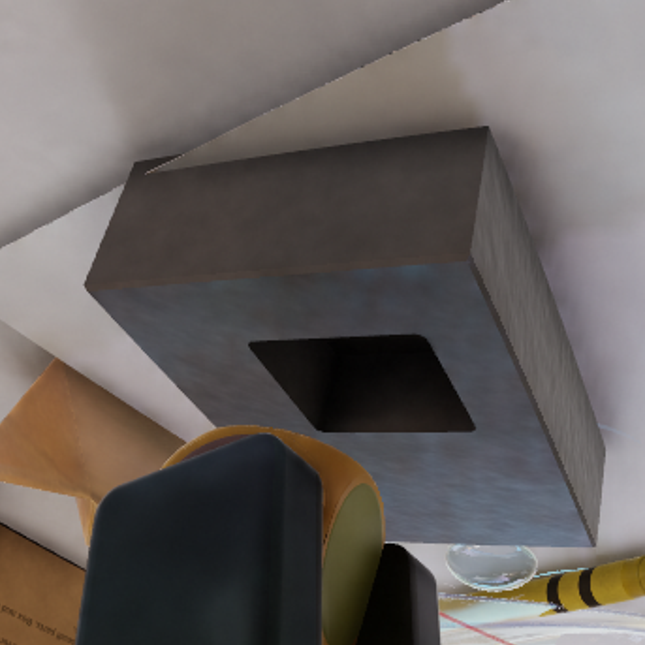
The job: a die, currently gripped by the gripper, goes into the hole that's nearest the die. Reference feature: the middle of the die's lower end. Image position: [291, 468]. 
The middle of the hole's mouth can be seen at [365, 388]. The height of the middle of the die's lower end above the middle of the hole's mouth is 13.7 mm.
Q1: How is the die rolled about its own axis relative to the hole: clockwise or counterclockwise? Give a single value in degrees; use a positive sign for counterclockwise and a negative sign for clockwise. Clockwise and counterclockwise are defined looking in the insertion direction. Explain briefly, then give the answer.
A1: Across its leading end, its midline runs from [210, 457] to [378, 479]
Matched to the hole, that would run from [214, 462] to [375, 475]
So it's rolled about 6° clockwise
Answer: -6
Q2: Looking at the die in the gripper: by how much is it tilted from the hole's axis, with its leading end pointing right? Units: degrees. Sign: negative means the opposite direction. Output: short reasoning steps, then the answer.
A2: Leading end at [291, 468]
10 mm back along its center line: [262, 556]
If it were straight, that would be at [268, 557]
The difference has a component of 6.2 px left
At about 10.07 px/mm, that's 6.2 / 10.07 = 0.6 mm
Its rear end leans asin(0.6 / 10) = 3° that way, so its leading end points right
Answer: 3
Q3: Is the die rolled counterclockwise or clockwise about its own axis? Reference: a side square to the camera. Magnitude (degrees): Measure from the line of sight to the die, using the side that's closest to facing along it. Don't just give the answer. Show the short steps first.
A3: Across its leading end, its midline runs from [210, 457] to [378, 479]
Square to the camera, that would run from [203, 439] to [379, 496]
So it's rolled about 26° counterclockwise
Answer: Counterclockwise, 26°
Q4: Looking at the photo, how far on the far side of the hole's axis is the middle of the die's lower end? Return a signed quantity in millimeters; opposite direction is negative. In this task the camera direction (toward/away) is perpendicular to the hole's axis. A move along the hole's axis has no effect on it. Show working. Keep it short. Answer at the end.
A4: Leading end at [291, 468], hole at [365, 388]
Gap along the axis ≈ 13.7 mm
Pushed straight in, it lands at [319, 357]
Its miss has a component of 20.2 px closer to the camera
Scale that way ≈ 4.32 px/mm
Offset = 20.2 / 4.32 = 4.7 mm
Answer: -4.7
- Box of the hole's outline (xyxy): [244, 333, 478, 432]
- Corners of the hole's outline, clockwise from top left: [244, 341], [424, 333], [478, 431], [318, 432]
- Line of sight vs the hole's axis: 62°
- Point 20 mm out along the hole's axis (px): [328, 551]
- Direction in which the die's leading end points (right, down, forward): [0.29, -0.81, 0.52]
